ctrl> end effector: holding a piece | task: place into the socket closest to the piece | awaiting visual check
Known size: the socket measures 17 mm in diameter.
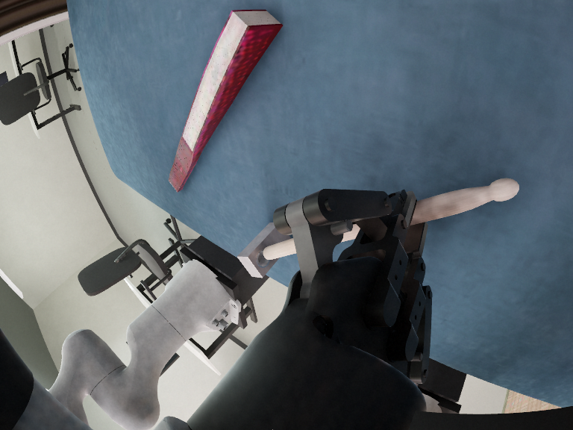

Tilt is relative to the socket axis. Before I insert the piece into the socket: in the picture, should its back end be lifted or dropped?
Dropped
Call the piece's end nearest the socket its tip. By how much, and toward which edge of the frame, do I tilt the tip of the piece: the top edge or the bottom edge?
8° toward the top edge
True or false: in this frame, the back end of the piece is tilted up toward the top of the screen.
True
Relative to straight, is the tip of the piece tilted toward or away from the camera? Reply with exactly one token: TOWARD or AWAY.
AWAY
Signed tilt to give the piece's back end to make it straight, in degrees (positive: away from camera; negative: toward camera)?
+3°
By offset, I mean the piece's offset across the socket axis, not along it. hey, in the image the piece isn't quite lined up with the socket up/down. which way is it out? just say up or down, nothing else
up
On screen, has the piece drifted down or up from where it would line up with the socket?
Up
